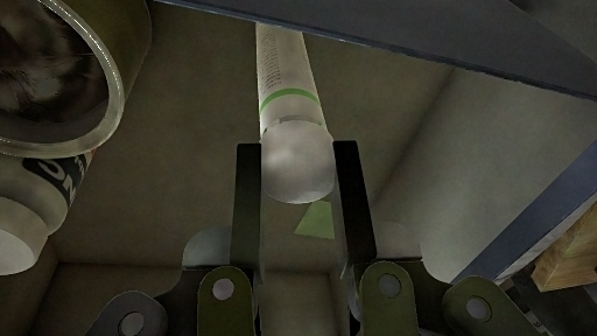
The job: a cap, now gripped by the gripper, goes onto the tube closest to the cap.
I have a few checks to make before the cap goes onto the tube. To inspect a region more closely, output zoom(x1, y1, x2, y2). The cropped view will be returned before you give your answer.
zoom(220, 50, 350, 180)
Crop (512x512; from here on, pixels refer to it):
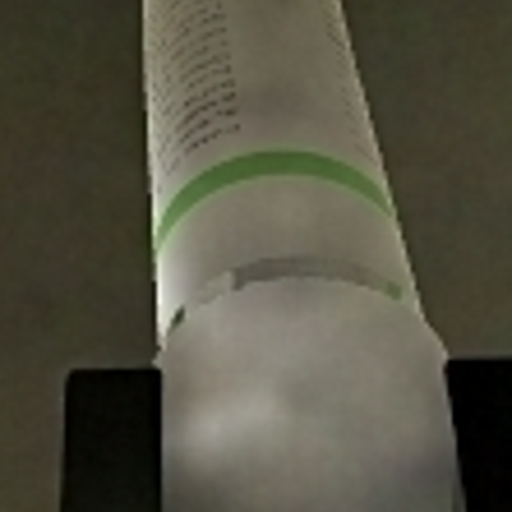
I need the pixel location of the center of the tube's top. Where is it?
x=295, y=358
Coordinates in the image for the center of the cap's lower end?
x=300, y=391
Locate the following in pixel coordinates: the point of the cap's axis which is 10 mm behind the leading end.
x=309, y=479
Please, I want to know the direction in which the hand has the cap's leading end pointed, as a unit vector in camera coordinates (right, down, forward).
[-0.07, -0.71, 0.70]
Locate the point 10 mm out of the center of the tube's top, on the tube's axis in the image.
x=306, y=437
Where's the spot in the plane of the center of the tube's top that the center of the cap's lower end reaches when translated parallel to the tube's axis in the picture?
x=290, y=320
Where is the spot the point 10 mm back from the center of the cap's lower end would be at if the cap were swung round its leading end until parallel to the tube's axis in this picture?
x=313, y=479
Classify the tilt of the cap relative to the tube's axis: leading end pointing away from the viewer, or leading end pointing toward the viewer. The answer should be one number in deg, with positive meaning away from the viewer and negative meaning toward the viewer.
0
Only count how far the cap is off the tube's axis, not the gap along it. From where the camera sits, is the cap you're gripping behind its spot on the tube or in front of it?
In front
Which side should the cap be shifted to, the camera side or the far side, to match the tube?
The far side, 4.4 mm.
